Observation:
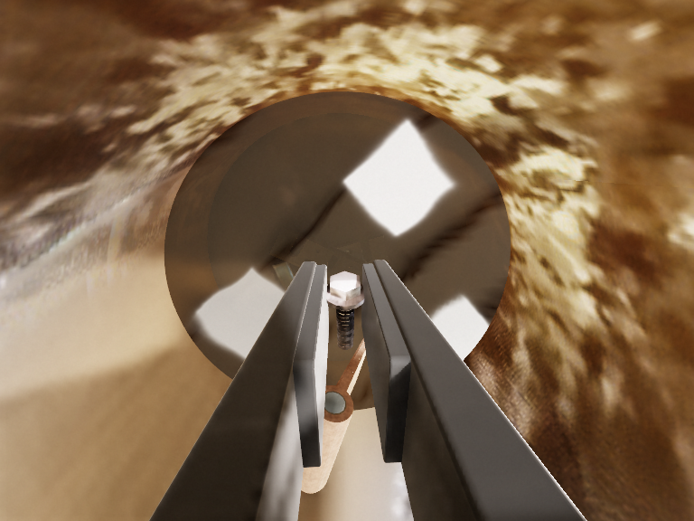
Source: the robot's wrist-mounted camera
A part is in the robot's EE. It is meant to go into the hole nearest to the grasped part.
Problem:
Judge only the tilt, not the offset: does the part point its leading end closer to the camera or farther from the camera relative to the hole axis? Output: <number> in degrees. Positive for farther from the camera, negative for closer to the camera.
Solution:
16
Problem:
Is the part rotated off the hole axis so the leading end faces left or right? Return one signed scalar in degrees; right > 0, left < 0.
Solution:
11
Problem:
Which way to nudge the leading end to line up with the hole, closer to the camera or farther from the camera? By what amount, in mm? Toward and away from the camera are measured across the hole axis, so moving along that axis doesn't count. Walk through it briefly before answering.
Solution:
Leading end at (345, 344), hole at (333, 402)
Gap along the axis ≈ 24.6 mm
Pushed straight in, it lands at (328, 395)
Its miss has a component of 4.3 px farther from the camera
Scale that way ≈ 2.3 px/mm
Offset = 4.3 / 2.3 = 1.9 mm
So: closer, 1.9 mm
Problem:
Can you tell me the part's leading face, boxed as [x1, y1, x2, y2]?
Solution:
[337, 337, 353, 351]
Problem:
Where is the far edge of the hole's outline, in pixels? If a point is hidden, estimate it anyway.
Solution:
(336, 392)
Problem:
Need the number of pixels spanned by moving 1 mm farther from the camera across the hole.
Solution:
2.4
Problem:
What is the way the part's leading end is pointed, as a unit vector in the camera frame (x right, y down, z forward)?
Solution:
[0.00, 0.84, 0.54]
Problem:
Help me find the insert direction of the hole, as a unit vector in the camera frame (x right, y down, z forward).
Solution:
[-0.26, 0.91, 0.33]
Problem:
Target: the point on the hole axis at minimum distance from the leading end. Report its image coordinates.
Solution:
(351, 350)
